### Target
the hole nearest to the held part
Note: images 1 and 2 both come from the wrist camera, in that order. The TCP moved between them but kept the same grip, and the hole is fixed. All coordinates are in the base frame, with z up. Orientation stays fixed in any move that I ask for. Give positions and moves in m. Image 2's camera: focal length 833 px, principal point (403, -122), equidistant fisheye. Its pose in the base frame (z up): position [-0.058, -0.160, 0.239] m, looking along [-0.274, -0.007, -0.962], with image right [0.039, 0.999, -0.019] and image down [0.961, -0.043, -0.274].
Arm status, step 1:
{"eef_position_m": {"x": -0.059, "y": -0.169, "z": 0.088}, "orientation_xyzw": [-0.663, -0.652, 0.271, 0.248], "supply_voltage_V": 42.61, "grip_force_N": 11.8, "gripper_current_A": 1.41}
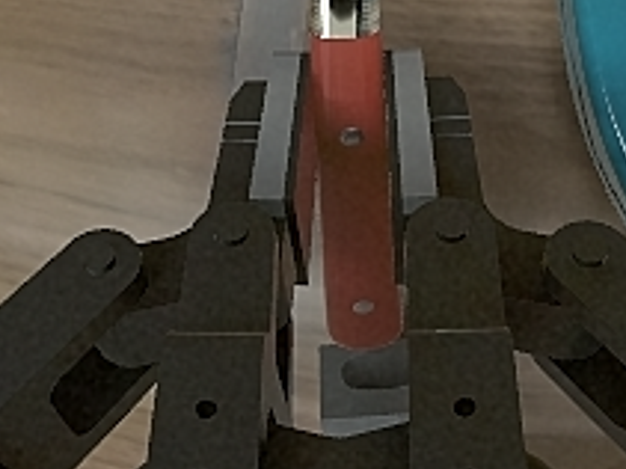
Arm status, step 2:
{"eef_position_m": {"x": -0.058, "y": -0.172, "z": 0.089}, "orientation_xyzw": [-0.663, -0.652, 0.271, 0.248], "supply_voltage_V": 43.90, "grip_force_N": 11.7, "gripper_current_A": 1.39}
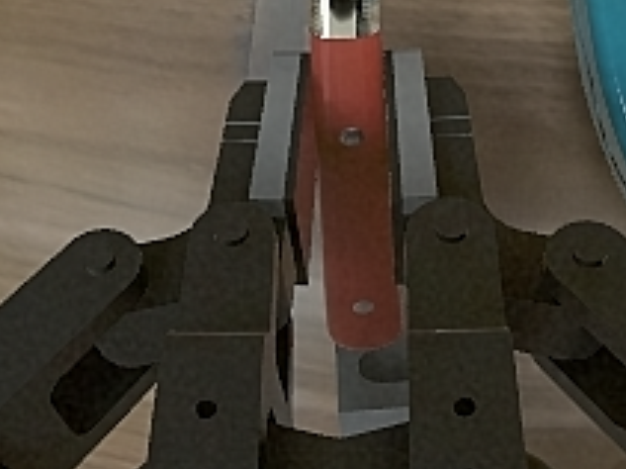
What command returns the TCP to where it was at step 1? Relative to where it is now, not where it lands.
{"x": -0.001, "y": 0.003, "z": -0.001}

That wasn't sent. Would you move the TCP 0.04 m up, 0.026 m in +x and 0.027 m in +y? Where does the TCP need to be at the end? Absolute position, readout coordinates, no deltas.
{"x": -0.032, "y": -0.145, "z": 0.129}

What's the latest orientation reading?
[-0.663, -0.652, 0.271, 0.248]
